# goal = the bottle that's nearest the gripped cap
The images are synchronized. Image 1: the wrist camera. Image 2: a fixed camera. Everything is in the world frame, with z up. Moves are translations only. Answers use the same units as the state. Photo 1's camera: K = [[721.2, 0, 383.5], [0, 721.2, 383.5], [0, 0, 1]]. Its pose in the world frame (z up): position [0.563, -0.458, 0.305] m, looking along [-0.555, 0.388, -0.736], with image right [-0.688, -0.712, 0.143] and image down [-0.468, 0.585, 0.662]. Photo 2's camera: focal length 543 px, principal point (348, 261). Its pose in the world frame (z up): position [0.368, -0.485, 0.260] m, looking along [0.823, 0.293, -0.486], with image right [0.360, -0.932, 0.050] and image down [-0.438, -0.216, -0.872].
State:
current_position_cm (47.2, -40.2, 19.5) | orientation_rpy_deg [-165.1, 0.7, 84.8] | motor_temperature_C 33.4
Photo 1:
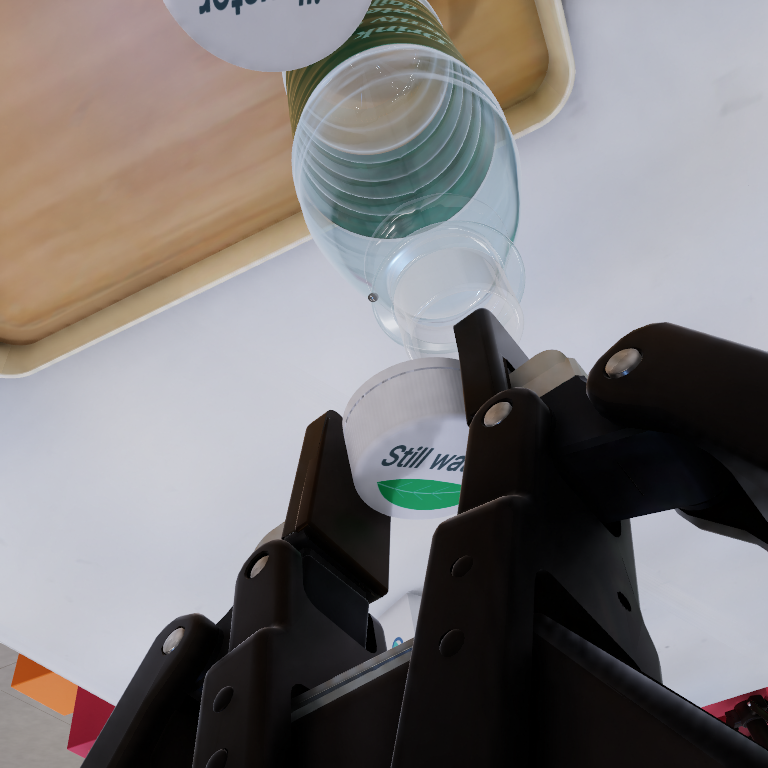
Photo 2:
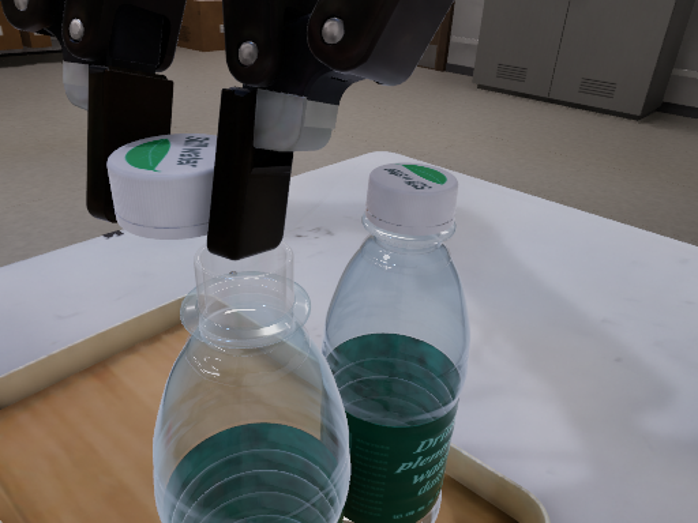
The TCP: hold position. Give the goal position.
(47.2, -40.2, 19.5)
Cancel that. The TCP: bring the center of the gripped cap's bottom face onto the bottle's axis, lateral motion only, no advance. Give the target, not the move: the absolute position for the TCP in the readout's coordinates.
(47.3, -41.8, 19.5)
